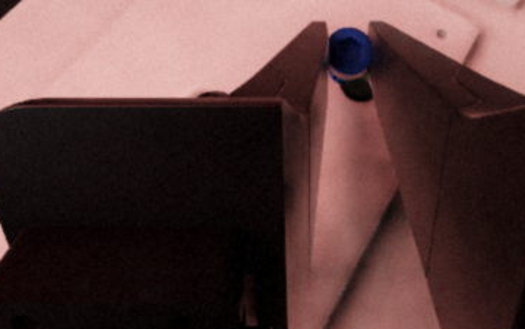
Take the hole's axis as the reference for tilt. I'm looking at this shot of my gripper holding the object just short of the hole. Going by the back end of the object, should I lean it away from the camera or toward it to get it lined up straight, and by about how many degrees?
Away from the camera, 7°
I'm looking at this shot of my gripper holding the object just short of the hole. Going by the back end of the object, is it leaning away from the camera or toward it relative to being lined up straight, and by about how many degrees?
Toward the camera, 7°
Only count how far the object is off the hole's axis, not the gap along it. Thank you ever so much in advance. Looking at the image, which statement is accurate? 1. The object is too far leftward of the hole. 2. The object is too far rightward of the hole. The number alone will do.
1
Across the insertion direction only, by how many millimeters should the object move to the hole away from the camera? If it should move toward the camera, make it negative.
-2.4 mm
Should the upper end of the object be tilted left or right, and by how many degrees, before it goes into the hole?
Left, 5 degrees
